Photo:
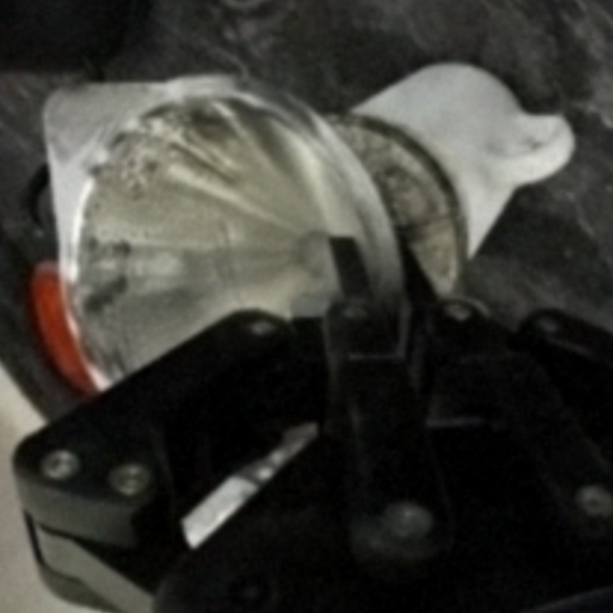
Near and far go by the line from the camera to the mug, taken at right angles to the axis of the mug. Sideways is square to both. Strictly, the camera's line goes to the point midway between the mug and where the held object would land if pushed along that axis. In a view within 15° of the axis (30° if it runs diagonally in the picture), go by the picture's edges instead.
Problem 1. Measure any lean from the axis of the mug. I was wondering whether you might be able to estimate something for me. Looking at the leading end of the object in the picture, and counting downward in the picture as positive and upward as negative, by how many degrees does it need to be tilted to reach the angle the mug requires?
-11°

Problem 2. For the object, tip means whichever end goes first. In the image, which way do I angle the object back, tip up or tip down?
Tip up

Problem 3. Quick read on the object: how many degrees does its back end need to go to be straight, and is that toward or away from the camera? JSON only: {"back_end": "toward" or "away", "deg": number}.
{"back_end": "away", "deg": 24}

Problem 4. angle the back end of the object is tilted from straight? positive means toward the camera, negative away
+24°

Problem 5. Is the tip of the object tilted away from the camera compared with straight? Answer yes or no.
yes
